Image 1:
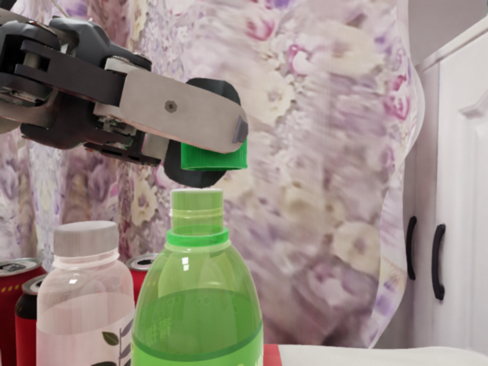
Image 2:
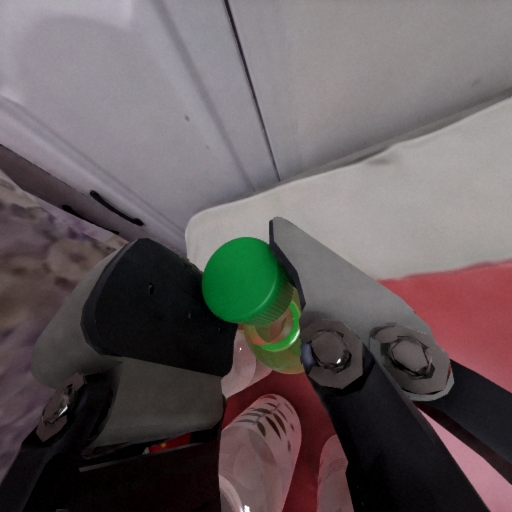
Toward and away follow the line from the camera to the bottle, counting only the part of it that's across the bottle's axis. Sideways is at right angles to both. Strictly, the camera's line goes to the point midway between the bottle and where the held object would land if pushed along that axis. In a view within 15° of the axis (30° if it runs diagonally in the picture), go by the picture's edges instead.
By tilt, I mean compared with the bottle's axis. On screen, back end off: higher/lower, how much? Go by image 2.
Lower, 2°
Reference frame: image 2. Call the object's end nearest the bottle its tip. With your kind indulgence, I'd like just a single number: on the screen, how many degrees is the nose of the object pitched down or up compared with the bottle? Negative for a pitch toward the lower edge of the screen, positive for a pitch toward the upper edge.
+2°
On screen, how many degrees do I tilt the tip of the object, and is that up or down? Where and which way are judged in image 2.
2°, down
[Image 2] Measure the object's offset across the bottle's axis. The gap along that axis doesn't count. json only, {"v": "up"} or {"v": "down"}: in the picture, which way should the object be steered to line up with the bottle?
{"v": "down"}
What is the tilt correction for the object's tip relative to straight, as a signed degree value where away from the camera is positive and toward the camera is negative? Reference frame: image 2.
+2°
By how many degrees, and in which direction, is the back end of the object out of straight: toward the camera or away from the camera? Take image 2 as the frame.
2°, away from the camera
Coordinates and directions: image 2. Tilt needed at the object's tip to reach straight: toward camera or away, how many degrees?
Away, 2°
